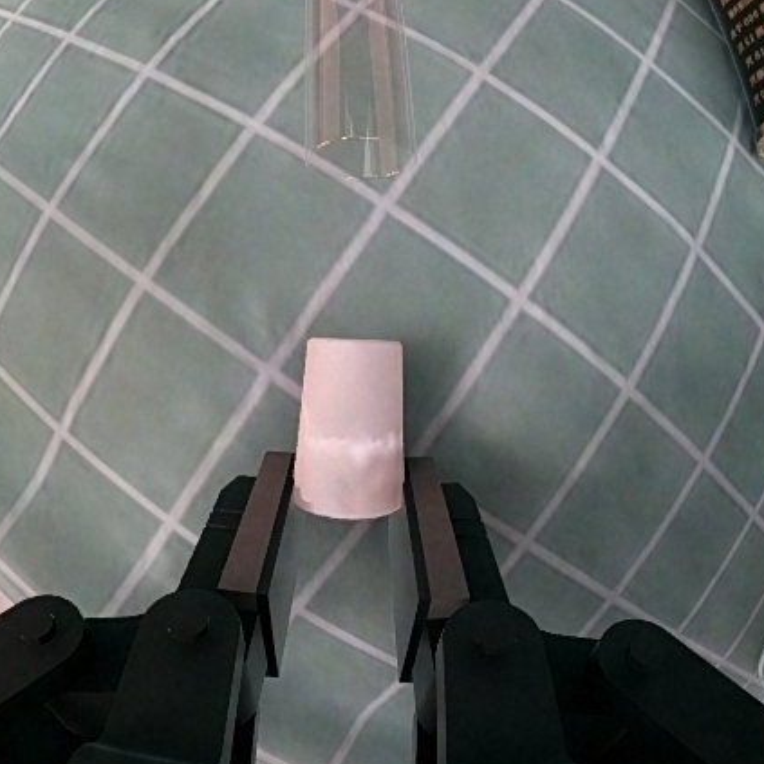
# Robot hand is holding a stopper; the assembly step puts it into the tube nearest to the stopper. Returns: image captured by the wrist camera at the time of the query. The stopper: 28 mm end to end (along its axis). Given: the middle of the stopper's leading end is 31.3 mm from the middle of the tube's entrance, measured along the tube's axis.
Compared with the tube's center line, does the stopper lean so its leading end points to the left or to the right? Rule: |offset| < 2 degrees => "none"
right

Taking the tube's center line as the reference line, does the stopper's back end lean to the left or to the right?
left
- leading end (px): [354, 339]
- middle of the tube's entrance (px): [361, 162]
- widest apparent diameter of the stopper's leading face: 95 px
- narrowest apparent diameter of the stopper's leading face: 2 px
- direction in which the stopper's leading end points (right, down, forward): [0.04, -1.00, -0.02]
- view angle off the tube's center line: 67 degrees
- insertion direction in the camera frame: [-0.02, -1.00, -0.03]
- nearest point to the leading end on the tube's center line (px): [365, 339]
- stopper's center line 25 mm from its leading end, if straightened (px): [356, 483]
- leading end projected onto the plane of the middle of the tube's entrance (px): [350, 163]
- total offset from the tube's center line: 0.0019 m
